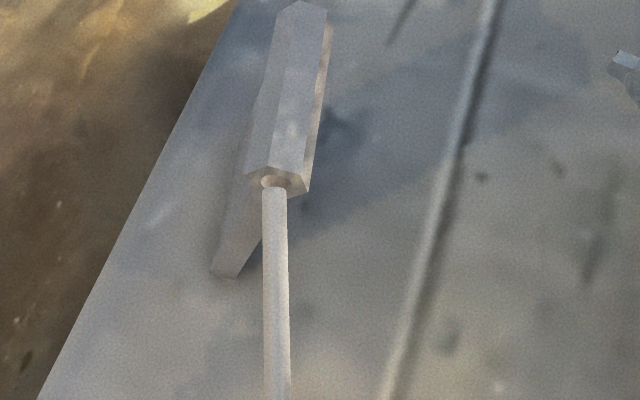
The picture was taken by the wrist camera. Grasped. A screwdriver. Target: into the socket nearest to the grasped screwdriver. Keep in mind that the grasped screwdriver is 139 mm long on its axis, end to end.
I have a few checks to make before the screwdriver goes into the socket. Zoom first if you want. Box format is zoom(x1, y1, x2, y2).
zoom(90, 0, 430, 340)
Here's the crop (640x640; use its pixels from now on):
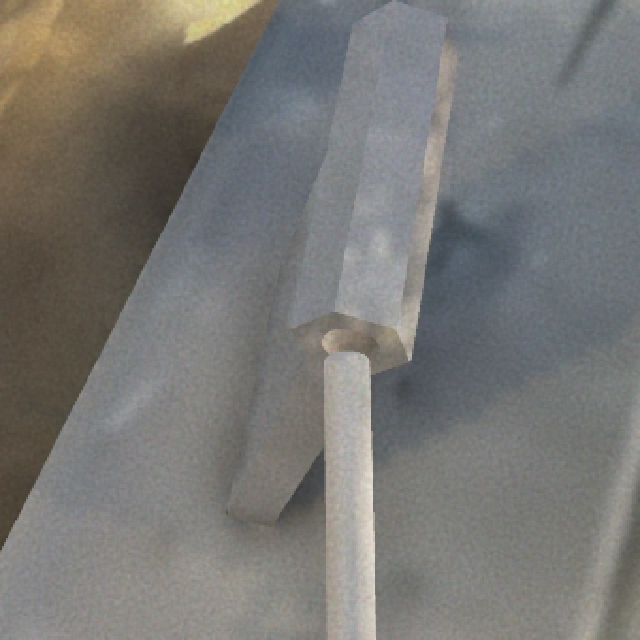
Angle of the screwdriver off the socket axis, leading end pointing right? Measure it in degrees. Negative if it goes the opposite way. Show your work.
Leading end at (346, 357)
20 mm back along its center line: (351, 562)
If it were straight, that would be at (311, 551)
The difference has a component of 42.0 px right
At about 11.15 px/mm, that's 42.0 / 11.15 = 3.8 mm
Its rear end leans asin(3.8 / 20) = 11° that way, so its leading end points left
Answer: -11
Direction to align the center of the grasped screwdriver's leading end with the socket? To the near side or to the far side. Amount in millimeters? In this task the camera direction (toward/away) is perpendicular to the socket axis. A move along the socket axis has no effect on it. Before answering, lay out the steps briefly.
Leading end at (346, 357), socket at (350, 345)
Gap along the axis ≈ 7.7 mm
Pushed straight in, it lands at (358, 290)
Its miss has a component of 55.6 px to the near side
Scale that way ≈ 4.98 px/mm
Offset = 55.6 / 4.98 = 11.2 mm
Answer: far side, 11.2 mm
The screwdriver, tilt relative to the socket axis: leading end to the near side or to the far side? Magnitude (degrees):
near side, 8°
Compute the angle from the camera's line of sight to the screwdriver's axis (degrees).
69°
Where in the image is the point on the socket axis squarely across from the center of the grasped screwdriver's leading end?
(339, 409)
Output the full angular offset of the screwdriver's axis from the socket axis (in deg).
13°
